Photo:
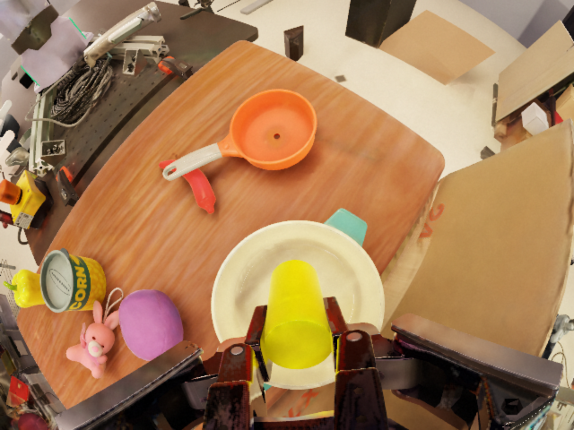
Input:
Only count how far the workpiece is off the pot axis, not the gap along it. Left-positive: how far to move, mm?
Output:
-2.4 mm
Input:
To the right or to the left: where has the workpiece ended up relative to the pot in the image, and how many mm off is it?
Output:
To the left, 2.4 mm
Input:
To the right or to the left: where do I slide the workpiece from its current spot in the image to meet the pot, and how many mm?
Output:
To the right, 2.4 mm
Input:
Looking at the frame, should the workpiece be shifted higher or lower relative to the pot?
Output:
Lower
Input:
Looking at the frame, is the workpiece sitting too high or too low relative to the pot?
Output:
Too high
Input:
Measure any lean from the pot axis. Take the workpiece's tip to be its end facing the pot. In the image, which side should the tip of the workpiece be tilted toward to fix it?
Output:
Right
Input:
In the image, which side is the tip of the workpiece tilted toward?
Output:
Left
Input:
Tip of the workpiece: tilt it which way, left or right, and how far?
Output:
2° to the right
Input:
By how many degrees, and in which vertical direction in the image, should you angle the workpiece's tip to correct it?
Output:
29° down
